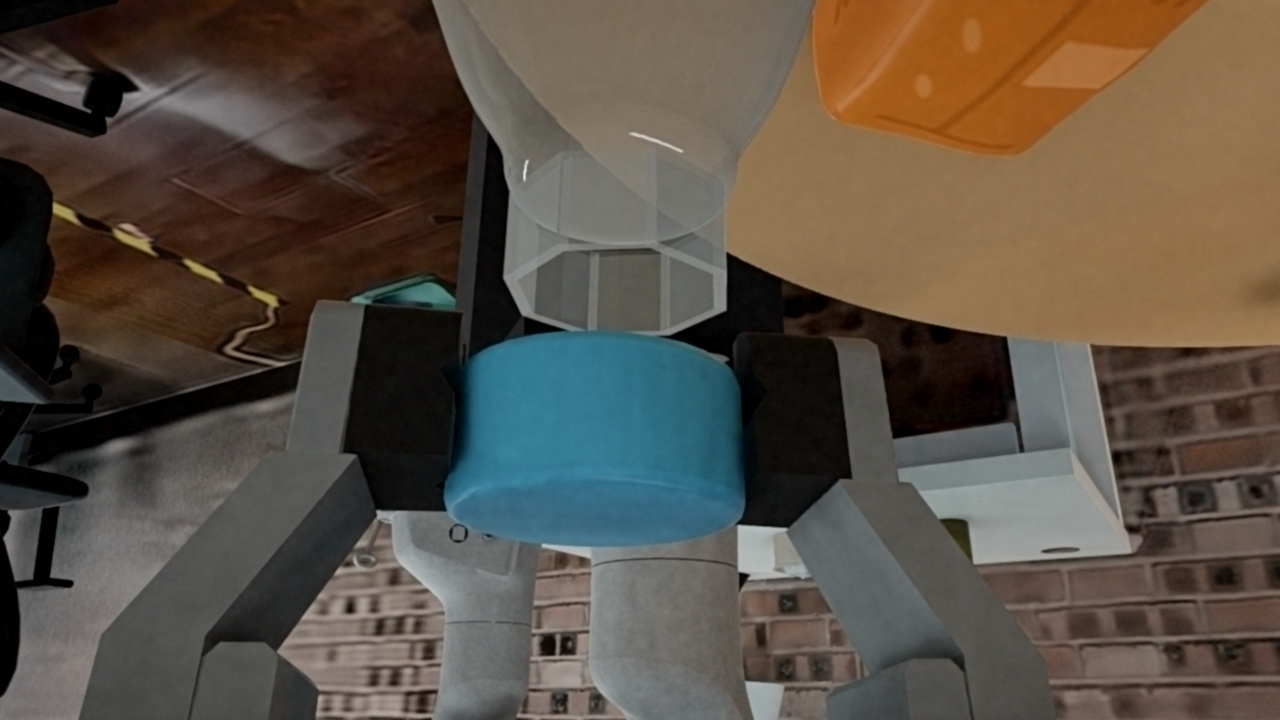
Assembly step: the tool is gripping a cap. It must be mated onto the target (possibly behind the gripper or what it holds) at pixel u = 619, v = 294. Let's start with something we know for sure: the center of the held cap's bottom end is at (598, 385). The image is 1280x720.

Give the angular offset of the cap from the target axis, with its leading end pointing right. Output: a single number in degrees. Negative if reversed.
0
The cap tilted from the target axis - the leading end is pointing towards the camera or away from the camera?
Away
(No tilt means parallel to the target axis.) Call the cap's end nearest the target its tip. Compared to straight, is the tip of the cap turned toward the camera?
No
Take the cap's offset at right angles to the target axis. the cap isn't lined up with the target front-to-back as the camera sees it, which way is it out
back, away from the camera
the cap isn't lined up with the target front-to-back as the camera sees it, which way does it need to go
forward, toward the camera
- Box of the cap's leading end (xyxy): [456, 324, 739, 429]
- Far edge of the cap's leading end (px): (598, 429)
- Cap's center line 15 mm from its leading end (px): (595, 520)
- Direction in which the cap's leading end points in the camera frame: [0.00, -0.92, 0.39]
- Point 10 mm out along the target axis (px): (617, 379)
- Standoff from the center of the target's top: 9.9 mm
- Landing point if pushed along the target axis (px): (601, 303)
